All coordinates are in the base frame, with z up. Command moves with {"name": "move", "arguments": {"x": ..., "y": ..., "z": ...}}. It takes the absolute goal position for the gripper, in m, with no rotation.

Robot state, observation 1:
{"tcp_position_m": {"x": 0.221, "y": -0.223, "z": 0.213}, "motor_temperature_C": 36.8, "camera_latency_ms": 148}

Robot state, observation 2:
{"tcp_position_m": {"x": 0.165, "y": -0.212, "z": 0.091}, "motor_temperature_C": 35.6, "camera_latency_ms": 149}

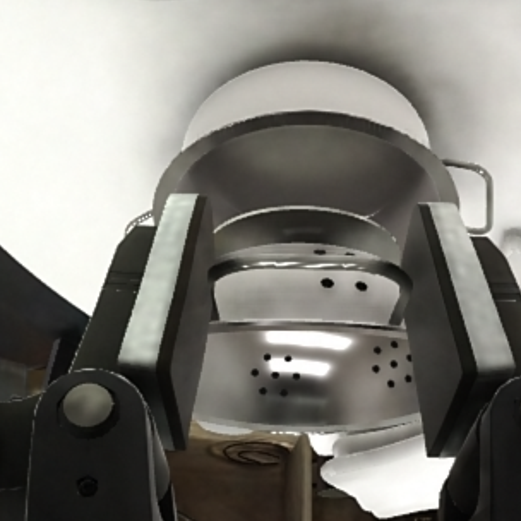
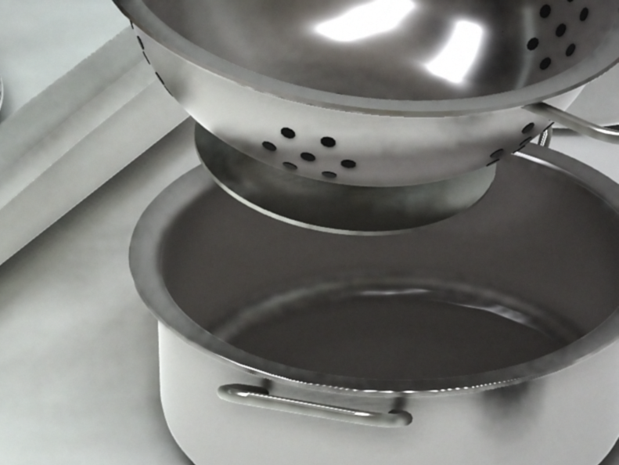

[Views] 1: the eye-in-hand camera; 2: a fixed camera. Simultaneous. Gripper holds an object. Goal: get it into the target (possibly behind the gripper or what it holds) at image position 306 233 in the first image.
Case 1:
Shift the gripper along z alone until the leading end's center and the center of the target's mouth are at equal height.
{"name": "move", "arguments": {"x": 0.165, "y": -0.212, "z": 0.072}}

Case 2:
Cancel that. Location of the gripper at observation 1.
{"x": 0.221, "y": -0.223, "z": 0.213}
